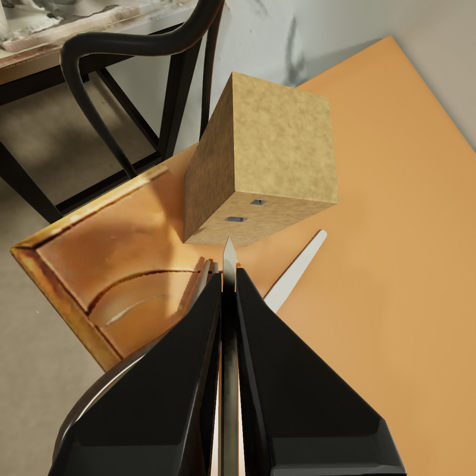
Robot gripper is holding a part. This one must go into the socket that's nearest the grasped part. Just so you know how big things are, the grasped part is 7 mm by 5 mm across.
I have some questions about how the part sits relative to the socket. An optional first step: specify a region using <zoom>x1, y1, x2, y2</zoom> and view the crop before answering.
<zoom>140, 200, 280, 340</zoom>
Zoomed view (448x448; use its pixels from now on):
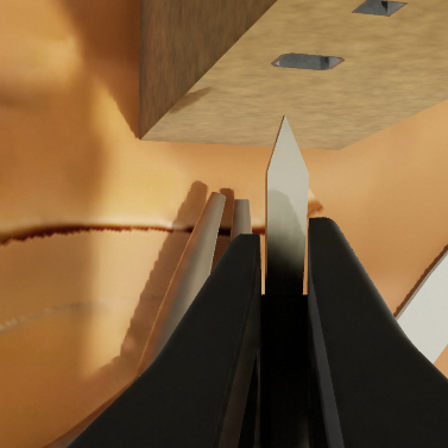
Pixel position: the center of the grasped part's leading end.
(284, 115)
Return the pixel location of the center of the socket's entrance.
(307, 61)
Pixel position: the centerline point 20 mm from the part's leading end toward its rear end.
(284, 264)
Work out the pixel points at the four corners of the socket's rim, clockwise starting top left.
(273, 65), (287, 53), (342, 58), (326, 69)
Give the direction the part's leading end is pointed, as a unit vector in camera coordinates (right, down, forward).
[0.00, -0.97, 0.22]
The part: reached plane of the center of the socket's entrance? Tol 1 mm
no
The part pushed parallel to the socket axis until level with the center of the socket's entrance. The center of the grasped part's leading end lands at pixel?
(283, 58)
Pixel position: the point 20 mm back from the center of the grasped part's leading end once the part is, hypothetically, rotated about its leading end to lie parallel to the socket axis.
(287, 264)
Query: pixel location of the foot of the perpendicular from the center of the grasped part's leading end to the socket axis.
(309, 118)
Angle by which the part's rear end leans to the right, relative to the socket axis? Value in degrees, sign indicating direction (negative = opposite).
-1.1
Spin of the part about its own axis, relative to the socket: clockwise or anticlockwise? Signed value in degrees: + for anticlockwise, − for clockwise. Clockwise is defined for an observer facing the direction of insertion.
-1.8
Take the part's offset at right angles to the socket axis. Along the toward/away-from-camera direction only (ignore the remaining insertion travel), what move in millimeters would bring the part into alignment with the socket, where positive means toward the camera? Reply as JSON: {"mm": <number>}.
{"mm": -2}
